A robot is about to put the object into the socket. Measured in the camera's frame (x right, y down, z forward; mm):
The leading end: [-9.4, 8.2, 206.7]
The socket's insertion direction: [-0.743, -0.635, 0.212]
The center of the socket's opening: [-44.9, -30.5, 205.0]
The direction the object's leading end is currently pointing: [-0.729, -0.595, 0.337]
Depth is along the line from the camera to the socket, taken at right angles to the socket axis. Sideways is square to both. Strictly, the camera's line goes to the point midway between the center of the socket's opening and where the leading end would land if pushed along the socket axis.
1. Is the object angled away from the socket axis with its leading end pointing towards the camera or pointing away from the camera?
Away

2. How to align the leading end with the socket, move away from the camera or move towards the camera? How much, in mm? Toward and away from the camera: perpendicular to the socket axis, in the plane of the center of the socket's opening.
Towards, 13.1 mm

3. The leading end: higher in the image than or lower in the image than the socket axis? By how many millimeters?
Lower, 5.8 mm

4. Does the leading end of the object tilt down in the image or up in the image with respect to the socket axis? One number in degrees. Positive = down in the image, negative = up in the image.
1
